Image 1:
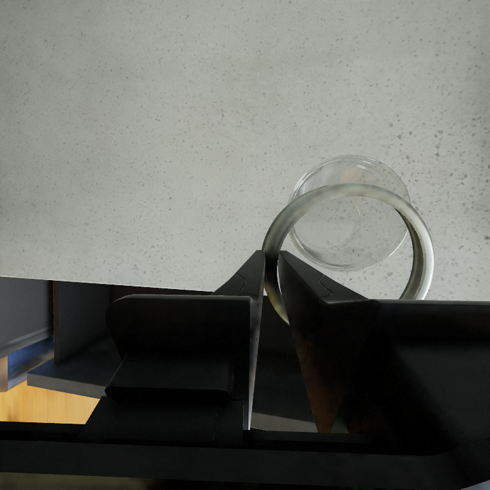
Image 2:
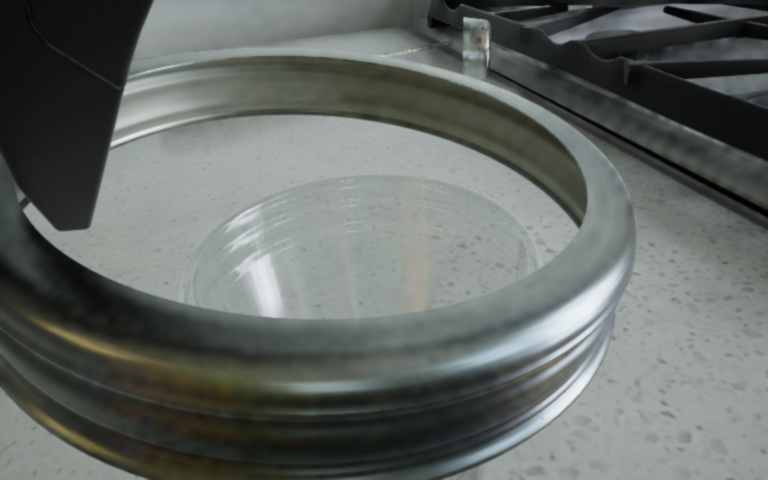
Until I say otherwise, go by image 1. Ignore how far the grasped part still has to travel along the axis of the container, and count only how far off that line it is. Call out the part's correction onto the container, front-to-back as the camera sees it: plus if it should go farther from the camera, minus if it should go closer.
+15 mm
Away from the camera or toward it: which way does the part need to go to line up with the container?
away
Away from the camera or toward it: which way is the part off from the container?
toward
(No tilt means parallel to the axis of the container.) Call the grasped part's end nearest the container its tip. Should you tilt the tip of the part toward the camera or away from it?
away
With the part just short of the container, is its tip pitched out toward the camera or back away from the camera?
Out toward the camera
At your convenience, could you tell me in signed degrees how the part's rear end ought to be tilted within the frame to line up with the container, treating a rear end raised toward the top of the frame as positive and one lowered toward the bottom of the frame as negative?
+5°
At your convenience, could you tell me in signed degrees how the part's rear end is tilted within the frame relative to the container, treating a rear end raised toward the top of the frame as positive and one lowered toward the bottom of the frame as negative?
-5°
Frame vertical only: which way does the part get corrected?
Toward the top
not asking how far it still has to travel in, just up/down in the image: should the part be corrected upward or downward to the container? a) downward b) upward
b
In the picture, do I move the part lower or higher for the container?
Move it higher in the picture.
